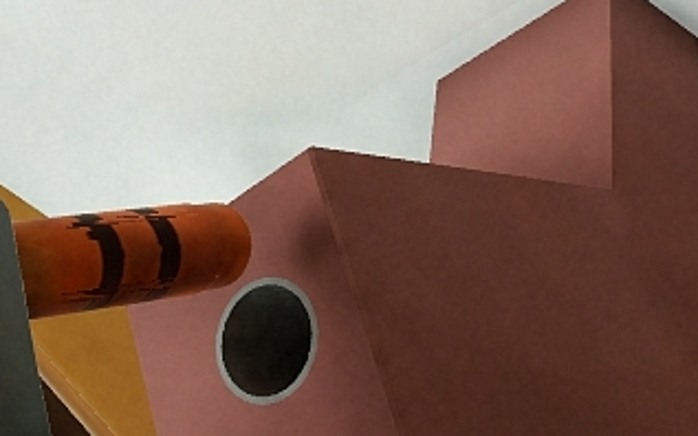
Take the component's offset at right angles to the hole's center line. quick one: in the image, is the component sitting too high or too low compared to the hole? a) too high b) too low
a
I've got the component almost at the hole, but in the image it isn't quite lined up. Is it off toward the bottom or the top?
top
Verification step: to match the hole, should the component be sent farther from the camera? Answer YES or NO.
YES
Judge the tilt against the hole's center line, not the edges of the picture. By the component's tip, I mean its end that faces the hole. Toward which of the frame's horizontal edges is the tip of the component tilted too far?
Toward the top edge
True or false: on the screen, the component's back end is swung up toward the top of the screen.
False
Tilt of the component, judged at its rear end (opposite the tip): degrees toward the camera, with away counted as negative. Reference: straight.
4°
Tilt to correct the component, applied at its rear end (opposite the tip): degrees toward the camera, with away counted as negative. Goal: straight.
-4°
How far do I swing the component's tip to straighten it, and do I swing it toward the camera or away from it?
4°, toward the camera
